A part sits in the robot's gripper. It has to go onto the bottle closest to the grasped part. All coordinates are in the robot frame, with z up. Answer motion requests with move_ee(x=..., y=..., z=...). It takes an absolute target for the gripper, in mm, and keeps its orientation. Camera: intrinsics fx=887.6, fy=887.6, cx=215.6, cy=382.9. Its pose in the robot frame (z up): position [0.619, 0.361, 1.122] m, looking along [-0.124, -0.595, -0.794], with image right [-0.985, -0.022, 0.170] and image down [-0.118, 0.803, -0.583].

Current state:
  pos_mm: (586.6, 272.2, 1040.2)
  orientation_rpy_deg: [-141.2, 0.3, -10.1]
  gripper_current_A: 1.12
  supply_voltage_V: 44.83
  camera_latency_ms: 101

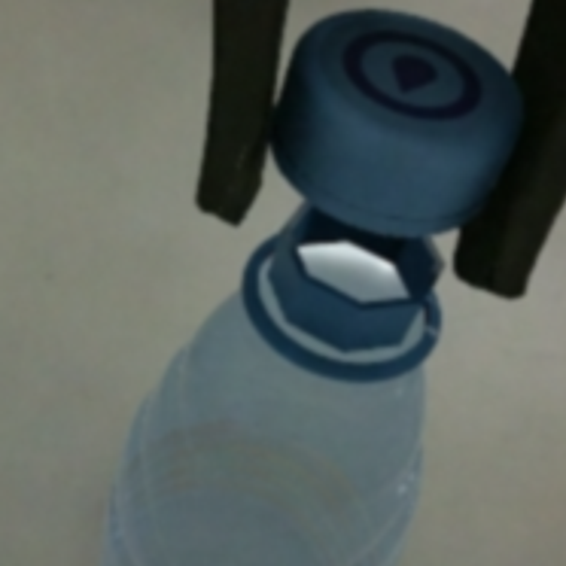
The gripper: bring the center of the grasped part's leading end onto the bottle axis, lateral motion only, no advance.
move_ee(x=584.2, y=274.3, z=1040.2)
